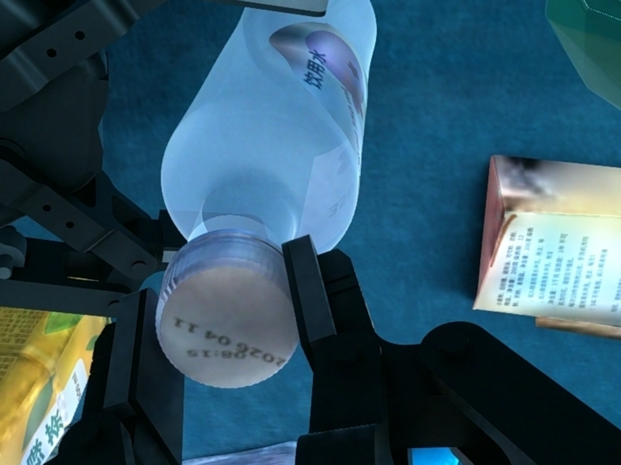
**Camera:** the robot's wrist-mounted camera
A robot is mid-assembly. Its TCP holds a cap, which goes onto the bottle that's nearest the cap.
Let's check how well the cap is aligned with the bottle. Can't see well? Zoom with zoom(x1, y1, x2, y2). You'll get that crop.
zoom(120, 170, 350, 400)
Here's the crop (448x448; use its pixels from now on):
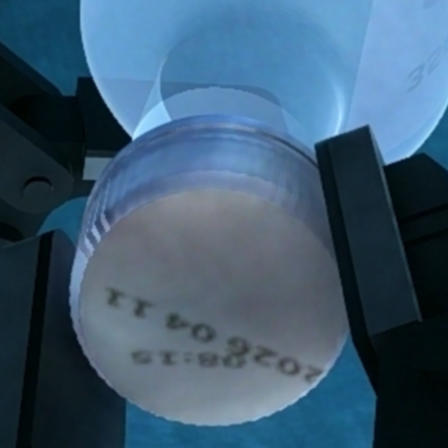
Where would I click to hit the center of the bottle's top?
[226, 172]
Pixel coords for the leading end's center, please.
[218, 240]
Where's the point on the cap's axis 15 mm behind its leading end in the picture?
[212, 296]
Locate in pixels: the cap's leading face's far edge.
[182, 355]
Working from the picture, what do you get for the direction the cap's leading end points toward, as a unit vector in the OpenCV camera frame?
[-0.06, -0.34, 0.94]
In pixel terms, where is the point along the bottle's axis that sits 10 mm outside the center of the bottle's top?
[210, 219]
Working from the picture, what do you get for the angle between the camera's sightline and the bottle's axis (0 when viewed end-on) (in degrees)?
37°
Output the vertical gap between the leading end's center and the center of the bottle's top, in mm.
8.7 mm
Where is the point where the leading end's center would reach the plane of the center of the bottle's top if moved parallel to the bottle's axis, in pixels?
[231, 199]
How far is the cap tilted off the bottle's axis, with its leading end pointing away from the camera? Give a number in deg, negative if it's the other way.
15
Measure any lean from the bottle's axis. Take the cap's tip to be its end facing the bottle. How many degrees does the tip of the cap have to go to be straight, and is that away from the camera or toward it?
15°, toward the camera
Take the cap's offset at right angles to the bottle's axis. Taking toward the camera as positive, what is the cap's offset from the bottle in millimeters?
-3.7 mm
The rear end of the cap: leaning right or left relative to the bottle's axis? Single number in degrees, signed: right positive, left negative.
5
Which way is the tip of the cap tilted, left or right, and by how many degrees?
Left, 5 degrees
